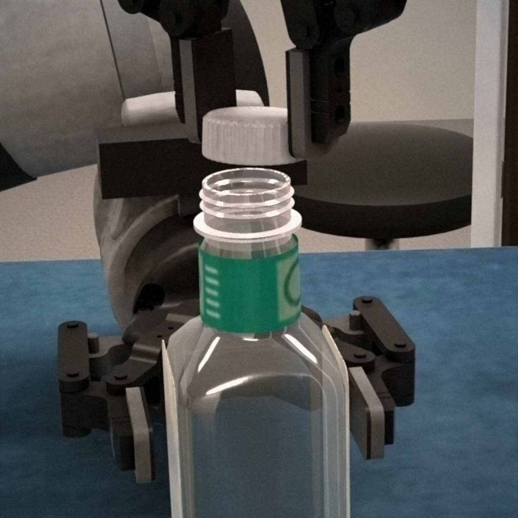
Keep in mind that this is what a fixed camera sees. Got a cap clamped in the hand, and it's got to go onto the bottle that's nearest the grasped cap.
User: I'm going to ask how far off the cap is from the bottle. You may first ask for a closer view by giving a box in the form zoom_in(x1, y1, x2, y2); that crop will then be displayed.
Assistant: zoom_in(160, 50, 340, 230)
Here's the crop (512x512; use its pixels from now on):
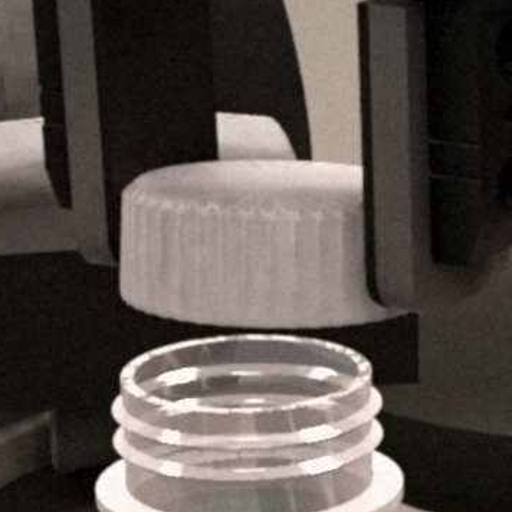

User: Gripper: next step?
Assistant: Tilt the cap's back end 3° left and 6° to the near side, pivoting on its lower end. Shift the cap 3.5 mm left and 4.1 mm to the near side. Then guide it straight on.
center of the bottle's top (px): (245, 372)
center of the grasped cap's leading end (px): (272, 297)
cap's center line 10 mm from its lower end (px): (273, 216)
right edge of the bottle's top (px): (372, 368)
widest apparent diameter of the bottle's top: 252 px
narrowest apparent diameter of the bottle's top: 77 px
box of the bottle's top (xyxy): [119, 335, 371, 412]
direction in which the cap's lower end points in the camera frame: [-0.02, 0.96, 0.26]
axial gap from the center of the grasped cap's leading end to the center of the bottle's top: 8.0 mm
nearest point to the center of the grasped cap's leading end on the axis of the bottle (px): (243, 308)
